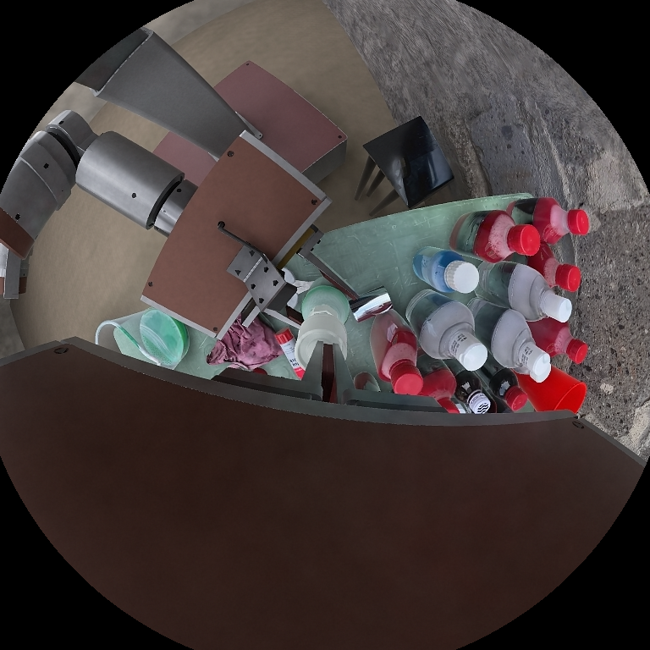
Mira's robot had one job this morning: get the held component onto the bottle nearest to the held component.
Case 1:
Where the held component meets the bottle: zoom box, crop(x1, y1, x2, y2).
crop(270, 280, 370, 380)
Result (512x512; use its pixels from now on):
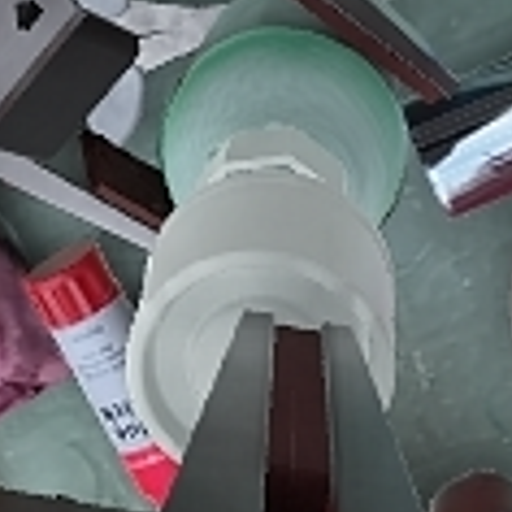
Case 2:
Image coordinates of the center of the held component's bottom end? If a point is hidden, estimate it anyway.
(270, 283)
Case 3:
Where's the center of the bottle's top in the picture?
(267, 235)
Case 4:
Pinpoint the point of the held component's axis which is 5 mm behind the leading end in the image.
(268, 299)
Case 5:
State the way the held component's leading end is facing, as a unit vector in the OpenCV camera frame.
[0.04, -0.35, 0.94]
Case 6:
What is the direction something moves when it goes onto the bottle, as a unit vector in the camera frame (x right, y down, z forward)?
[0.05, -0.33, 0.94]
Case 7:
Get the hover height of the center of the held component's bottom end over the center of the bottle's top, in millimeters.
28.3 mm
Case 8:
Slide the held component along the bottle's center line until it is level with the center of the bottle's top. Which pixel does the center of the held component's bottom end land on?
(282, 212)
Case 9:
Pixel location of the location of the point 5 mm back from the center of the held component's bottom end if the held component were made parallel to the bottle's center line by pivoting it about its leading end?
(268, 298)
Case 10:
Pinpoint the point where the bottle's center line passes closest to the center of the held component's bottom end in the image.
(253, 310)
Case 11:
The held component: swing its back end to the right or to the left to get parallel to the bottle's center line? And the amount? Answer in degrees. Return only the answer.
Left, 1 deg
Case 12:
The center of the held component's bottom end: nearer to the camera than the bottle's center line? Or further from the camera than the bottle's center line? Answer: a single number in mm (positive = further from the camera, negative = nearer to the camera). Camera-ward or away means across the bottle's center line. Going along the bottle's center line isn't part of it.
-4.1
